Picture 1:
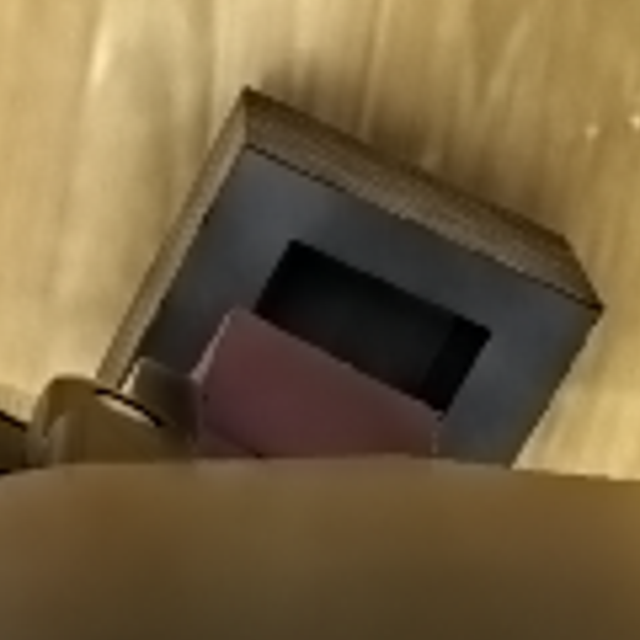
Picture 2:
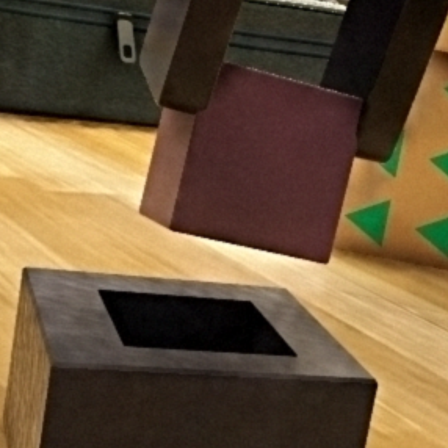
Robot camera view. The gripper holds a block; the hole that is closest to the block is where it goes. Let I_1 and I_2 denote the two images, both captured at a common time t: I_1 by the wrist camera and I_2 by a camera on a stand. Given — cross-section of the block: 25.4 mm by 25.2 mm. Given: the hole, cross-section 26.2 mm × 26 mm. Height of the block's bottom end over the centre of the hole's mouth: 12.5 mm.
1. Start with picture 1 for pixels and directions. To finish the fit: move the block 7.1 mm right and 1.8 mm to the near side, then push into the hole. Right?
Not yet. Tilt the block's back end 10° right and 4° to the near side, pivoting on its leading end. Then make that move, and slide it straight in.
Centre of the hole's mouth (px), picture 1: [341, 378]
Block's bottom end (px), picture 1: [284, 443]
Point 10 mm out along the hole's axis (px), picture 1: [346, 413]
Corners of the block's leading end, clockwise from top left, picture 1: [235, 301], [441, 412], [330, 572], [133, 469]
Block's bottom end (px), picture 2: [229, 238]
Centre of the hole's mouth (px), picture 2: [193, 321]
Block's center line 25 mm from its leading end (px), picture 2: [265, 84]
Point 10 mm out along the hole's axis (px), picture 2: [203, 259]
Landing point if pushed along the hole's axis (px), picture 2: [216, 312]
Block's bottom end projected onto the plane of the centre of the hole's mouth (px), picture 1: [282, 397]
